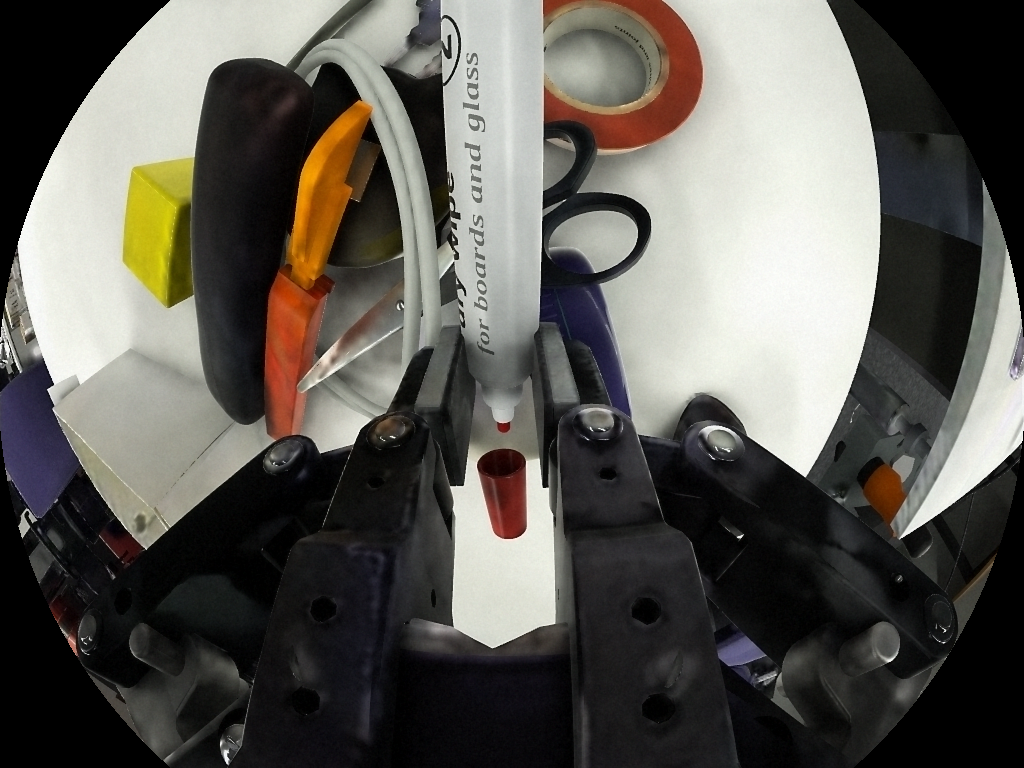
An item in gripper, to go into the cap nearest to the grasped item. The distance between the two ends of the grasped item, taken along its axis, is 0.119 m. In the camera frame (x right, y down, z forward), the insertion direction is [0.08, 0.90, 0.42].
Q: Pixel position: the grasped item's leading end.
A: (503, 430)
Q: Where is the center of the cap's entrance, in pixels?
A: (501, 462)
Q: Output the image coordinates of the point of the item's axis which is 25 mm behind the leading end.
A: (501, 365)
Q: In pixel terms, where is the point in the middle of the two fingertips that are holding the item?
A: (502, 355)
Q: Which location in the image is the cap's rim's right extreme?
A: (522, 459)
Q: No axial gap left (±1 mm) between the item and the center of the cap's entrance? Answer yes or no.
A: No
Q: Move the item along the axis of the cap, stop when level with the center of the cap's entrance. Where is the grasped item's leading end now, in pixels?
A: (505, 447)
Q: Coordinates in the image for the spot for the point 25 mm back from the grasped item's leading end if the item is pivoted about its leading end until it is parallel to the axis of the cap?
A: (495, 353)
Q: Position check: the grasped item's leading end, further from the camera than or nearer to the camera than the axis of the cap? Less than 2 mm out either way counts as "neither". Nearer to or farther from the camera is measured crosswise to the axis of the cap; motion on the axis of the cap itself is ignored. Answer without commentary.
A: Further
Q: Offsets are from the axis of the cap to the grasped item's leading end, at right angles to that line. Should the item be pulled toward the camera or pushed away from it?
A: pulled
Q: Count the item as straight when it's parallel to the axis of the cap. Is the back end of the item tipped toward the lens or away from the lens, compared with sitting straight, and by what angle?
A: Toward the lens, 15°
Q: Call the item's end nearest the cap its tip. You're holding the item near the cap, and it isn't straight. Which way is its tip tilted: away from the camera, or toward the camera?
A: away
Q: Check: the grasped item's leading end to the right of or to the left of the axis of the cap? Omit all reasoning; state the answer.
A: Right
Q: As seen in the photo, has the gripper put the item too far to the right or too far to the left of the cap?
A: It has put it too far to the right.
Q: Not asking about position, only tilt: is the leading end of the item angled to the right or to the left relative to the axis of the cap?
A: Left
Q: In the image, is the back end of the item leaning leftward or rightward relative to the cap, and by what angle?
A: Rightward, 3°
